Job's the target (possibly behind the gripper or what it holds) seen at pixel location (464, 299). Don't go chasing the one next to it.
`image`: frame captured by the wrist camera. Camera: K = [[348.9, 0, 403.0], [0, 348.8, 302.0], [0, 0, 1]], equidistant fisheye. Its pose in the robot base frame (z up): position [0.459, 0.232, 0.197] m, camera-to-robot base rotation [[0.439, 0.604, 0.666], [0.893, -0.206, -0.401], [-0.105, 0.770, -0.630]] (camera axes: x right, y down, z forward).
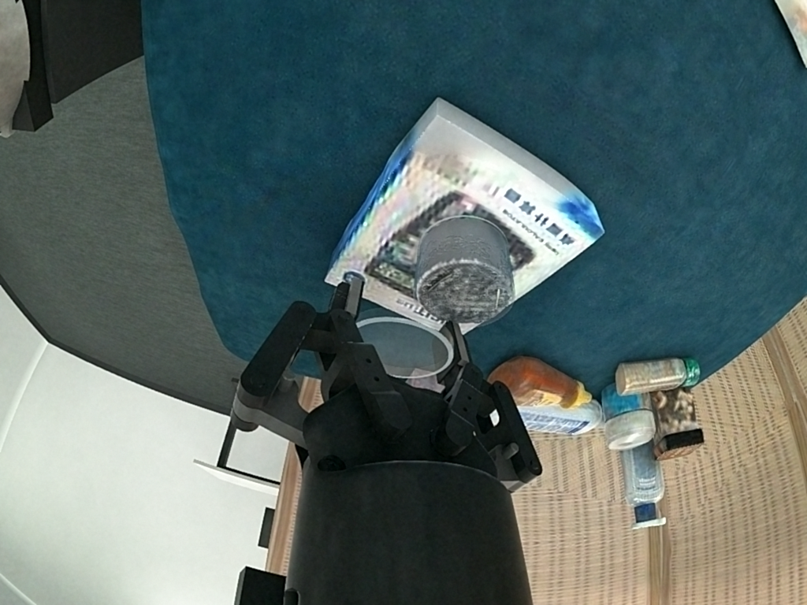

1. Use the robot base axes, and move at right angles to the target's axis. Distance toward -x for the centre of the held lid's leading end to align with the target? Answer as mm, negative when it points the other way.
-3.7

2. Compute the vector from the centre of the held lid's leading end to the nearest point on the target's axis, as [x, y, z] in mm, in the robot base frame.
[3.7, 35.9, 0.0]

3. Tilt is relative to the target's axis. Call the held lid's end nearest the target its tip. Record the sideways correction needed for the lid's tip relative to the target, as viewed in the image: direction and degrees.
Left, 2°

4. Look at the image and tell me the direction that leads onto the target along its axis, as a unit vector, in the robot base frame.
[0.00, 0.00, -1.00]

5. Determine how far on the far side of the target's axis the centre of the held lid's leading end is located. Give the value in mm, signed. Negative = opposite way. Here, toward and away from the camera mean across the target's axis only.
+11.7

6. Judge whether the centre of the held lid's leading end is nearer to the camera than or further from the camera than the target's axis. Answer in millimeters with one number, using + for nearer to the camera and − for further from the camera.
-11.7

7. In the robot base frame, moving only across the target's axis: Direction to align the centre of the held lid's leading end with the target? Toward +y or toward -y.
+y

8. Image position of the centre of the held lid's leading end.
(399, 341)

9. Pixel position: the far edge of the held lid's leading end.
(401, 367)

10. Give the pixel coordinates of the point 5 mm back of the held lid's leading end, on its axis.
(398, 349)

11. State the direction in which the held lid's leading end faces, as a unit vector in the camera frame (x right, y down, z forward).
[0.14, -0.76, 0.63]

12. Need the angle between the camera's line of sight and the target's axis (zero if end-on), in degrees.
50

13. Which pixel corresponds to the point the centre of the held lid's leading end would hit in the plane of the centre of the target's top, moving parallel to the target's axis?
(404, 308)
